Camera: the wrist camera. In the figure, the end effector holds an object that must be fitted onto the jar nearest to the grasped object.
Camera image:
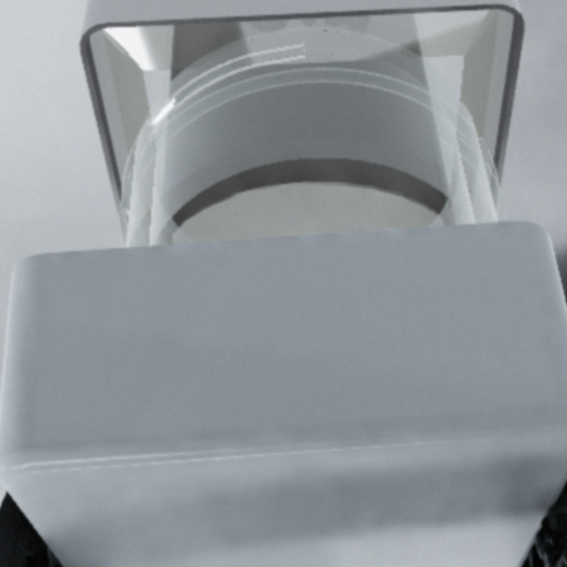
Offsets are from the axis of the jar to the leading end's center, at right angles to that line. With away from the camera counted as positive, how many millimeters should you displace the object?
-2.5 mm
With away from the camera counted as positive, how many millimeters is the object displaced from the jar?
2.5 mm
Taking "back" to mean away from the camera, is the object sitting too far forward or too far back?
too far back
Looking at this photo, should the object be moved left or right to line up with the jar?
It should be moved right.
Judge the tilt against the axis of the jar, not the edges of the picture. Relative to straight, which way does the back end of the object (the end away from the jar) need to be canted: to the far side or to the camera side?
Camera side
